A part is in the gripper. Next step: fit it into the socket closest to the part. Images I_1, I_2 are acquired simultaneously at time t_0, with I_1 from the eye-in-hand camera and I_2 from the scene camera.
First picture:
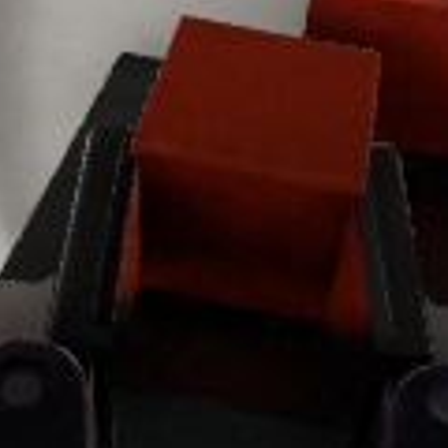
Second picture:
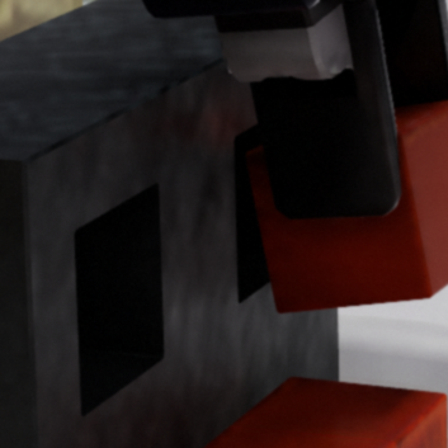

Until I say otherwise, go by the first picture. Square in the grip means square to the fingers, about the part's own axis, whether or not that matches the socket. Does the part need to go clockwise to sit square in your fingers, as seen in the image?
No

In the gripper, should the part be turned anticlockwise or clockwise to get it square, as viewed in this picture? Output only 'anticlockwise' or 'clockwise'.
anticlockwise

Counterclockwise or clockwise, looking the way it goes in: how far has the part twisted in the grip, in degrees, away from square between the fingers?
clockwise, 9 degrees

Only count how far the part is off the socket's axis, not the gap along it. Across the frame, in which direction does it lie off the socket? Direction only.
right

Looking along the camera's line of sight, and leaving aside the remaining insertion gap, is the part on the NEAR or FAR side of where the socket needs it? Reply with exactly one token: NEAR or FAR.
FAR

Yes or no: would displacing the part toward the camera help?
Yes

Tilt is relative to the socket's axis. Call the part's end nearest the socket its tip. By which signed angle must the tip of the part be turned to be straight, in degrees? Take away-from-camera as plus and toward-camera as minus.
-11°
